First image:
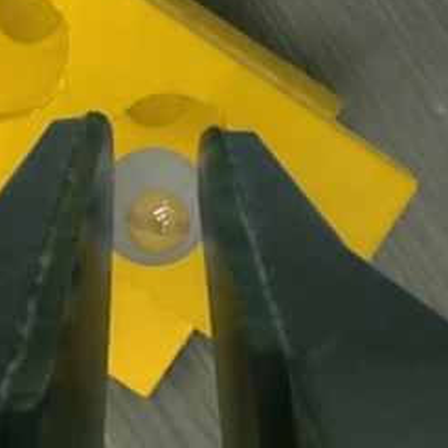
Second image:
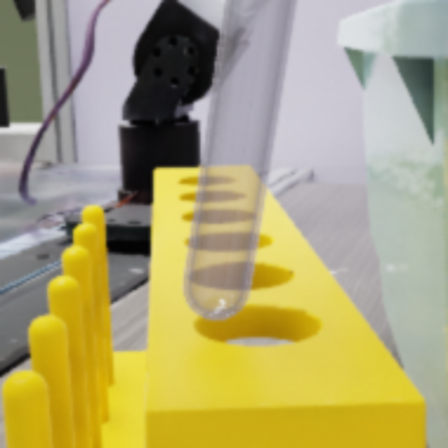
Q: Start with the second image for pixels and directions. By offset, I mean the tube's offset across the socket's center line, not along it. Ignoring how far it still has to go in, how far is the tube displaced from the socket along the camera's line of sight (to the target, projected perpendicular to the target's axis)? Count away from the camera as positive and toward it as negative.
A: -3.9 mm
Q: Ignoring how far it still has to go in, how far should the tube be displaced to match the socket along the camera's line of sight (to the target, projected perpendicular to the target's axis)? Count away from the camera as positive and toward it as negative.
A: +3.9 mm
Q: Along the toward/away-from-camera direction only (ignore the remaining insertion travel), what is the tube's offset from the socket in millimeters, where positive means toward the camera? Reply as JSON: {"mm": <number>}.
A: {"mm": 3.9}
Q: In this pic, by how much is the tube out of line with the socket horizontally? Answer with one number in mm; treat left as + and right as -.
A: +7.9 mm
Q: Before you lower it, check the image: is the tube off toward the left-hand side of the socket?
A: Yes
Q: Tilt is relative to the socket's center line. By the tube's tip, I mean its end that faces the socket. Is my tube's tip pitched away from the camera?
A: No.
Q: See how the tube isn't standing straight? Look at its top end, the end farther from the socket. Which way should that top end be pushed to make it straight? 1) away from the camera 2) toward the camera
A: 2
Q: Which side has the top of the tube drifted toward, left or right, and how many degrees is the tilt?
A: Right, 9.9°
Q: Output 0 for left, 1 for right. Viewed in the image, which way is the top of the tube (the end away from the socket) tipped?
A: 1
